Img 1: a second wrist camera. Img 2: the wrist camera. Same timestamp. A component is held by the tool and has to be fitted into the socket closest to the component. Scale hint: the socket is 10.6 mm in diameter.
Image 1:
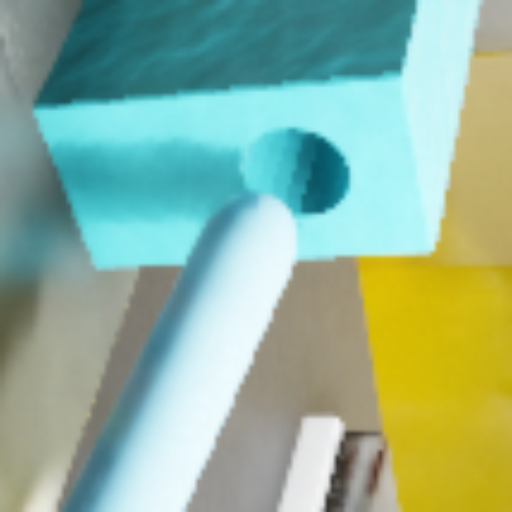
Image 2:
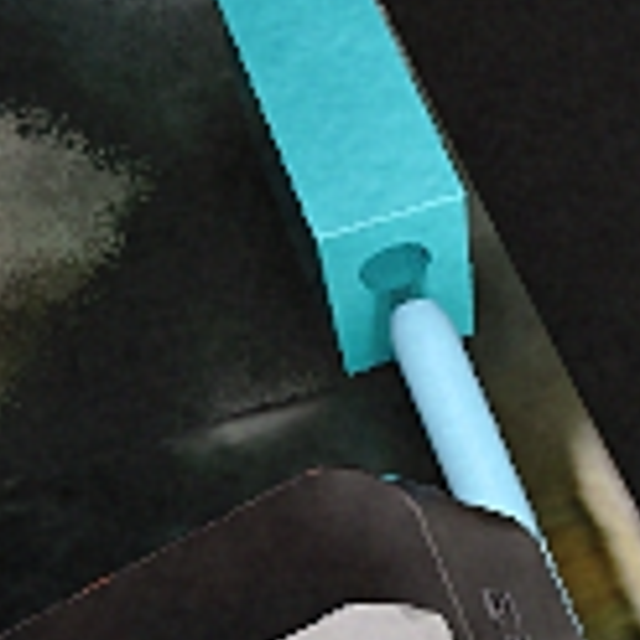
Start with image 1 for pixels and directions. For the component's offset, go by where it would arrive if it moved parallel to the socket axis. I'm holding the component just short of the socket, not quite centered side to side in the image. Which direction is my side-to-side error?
Leftward.
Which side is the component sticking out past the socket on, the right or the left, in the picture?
left
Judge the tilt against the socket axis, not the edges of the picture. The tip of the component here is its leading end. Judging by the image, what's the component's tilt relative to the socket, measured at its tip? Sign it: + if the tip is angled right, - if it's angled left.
6.1°
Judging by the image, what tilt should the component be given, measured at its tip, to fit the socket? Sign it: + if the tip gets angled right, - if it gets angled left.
-6.1°
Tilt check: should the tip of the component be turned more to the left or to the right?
left
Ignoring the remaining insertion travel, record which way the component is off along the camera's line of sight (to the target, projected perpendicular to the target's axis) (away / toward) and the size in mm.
Away, 1 mm
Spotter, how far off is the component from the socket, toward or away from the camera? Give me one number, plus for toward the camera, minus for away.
-1 mm
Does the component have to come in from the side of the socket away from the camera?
Yes
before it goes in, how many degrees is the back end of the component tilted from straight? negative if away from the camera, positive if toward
-3.1°
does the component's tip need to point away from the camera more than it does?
yes
